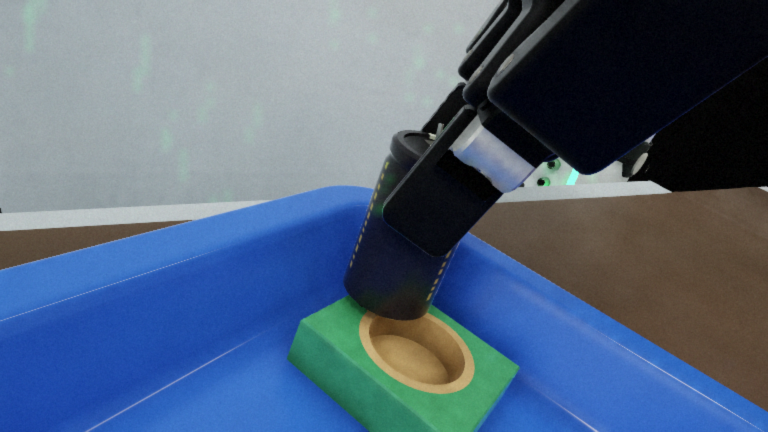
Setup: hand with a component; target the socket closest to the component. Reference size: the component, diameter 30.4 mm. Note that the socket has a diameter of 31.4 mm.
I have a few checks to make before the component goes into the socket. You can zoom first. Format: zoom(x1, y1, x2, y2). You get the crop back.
zoom(290, 202, 520, 432)
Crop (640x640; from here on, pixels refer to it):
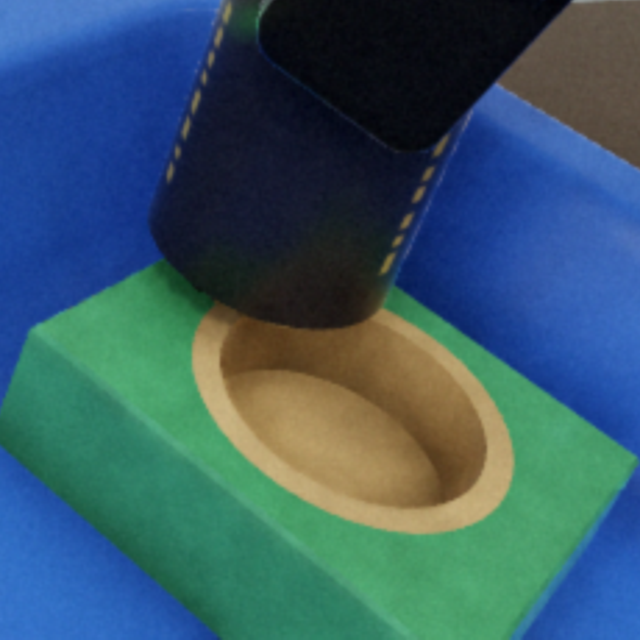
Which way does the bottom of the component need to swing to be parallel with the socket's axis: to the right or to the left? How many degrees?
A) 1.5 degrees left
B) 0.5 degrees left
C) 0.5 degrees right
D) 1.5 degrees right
A
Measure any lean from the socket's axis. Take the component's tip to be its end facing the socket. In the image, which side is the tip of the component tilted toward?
Right
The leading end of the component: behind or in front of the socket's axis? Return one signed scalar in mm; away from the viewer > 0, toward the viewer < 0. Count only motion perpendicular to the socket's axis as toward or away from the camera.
+14.4
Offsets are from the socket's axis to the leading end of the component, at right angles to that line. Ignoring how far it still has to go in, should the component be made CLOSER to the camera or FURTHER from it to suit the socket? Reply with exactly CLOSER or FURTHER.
CLOSER
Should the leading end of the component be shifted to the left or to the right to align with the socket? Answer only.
Right
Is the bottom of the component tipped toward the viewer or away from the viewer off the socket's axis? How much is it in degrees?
0.6 degrees away
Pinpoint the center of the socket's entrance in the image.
[354, 397]
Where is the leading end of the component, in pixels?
[267, 250]
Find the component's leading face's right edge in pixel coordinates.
[384, 304]
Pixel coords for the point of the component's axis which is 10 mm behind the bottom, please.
[294, 182]
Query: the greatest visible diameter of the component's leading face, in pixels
255
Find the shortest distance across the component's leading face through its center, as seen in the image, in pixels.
138
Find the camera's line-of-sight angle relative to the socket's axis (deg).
54.3
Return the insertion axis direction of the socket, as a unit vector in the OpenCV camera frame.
[-0.34, 0.84, 0.41]
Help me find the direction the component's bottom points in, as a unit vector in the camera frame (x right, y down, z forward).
[-0.32, 0.85, 0.42]
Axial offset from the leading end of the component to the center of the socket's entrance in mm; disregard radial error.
3.1 mm
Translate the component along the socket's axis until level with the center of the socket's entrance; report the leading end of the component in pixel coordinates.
[258, 270]
